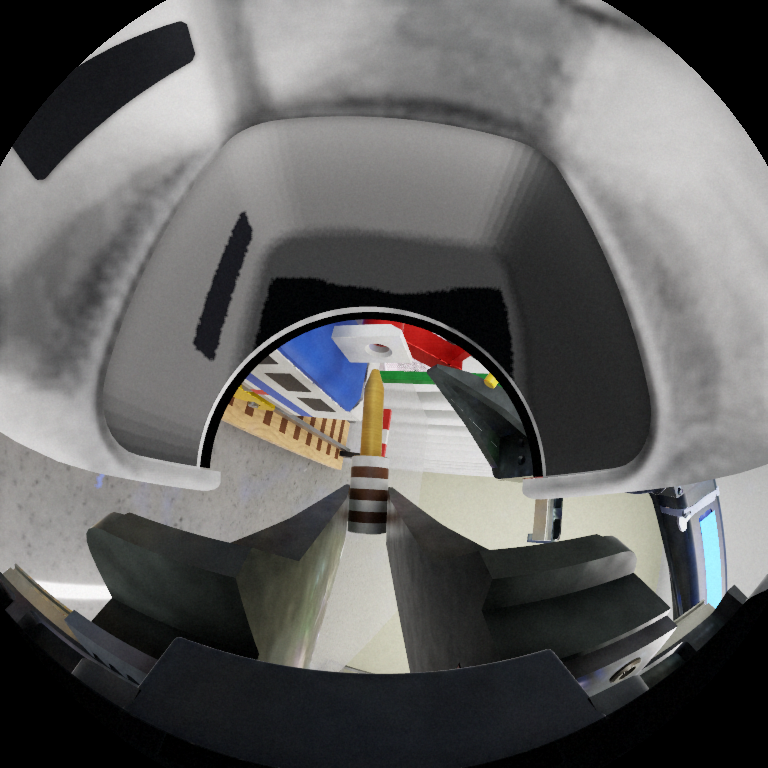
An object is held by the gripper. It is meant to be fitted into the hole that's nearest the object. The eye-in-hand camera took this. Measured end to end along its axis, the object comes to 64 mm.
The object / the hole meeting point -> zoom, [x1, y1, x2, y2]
[300, 320, 420, 440]
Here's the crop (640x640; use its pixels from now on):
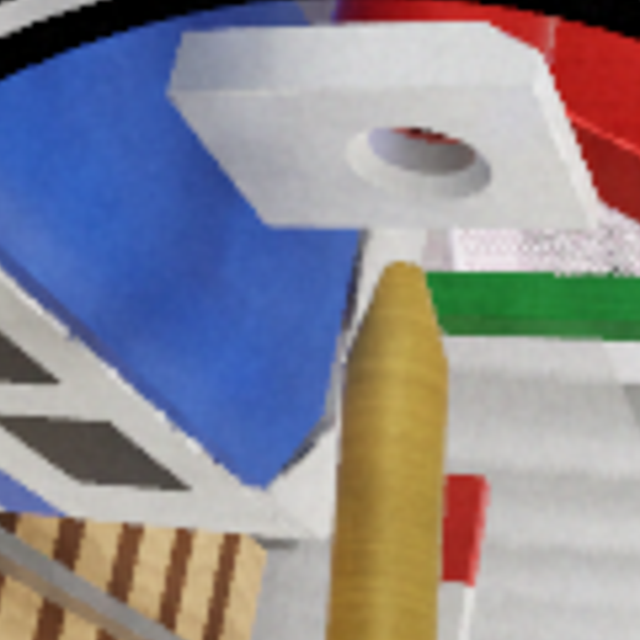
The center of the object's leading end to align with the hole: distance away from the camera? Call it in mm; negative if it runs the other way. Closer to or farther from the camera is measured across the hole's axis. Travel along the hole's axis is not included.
-2
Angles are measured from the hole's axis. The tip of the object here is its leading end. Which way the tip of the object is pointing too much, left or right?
It points too much to the left.
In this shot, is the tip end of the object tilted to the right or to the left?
It's tilted to the left.
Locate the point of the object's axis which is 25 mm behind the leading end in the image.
(384, 590)
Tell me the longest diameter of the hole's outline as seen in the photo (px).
129 px
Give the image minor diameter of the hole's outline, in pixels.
60 px
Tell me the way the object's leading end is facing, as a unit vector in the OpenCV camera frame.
[0.04, -0.93, 0.37]
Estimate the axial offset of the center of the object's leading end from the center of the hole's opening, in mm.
8 mm
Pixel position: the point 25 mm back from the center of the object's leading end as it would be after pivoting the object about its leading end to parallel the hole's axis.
(338, 584)
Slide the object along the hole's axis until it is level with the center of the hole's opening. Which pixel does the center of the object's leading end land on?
(422, 175)
